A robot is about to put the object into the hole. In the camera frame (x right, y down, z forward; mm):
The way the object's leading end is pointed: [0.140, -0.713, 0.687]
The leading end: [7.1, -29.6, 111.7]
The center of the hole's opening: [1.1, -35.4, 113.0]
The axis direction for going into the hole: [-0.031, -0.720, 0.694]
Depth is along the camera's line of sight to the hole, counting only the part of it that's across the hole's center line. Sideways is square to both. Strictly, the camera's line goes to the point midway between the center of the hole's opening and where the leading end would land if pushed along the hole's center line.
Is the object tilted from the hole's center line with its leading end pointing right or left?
right
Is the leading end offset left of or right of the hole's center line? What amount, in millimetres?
5.4 mm right
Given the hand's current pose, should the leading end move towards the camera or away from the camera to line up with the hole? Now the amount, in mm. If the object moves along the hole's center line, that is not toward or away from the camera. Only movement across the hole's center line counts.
3.7 mm towards
